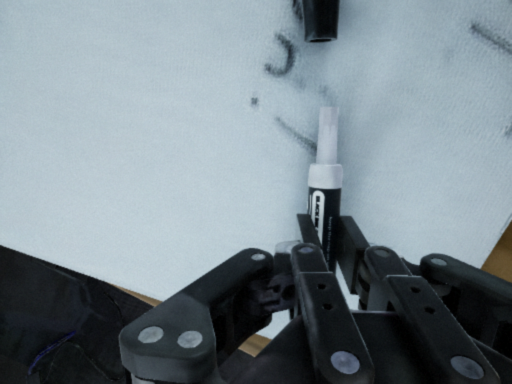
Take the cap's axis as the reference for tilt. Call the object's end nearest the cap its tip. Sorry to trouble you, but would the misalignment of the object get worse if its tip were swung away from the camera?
Yes

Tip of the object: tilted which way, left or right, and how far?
2° to the right

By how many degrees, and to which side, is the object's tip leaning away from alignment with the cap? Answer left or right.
2 degrees, right

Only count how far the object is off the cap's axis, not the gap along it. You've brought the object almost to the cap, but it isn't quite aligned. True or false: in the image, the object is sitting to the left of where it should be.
False

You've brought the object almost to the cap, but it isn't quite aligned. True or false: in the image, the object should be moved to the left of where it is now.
True
